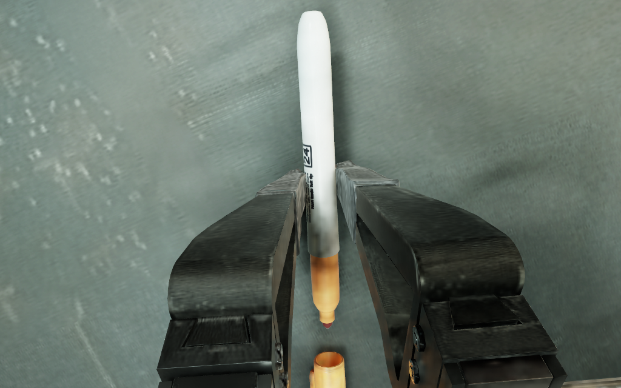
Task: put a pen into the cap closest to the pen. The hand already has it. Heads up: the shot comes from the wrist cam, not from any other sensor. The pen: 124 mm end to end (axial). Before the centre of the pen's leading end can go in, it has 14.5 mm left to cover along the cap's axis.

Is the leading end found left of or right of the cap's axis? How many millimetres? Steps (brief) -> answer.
Leading end at x=327, y=328, cap at x=328, y=359
Gap along the axis ≈ 14.5 mm
Pushed straight in, it lands at x=329, y=359
Its miss has a component of 0.4 px right
Scale that way ≈ 2.31 px/mm
Offset = 0.4 / 2.31 = 0.2 mm
Final answer: right, 0.2 mm
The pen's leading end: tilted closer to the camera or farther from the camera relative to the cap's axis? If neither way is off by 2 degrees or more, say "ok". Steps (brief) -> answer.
If it were straight, the pen would be seen about 62° from end-on
It's seen about 53° from end-on
Its tail end leans 62 - 53 = 9° closer to the camera, so its leading end points farther from the camera
Final answer: farther
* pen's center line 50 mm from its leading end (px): x=322, y=219
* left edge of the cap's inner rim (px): x=315, y=359
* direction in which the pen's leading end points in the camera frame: [0.06, 0.95, 0.32]
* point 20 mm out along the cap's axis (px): x=326, y=315
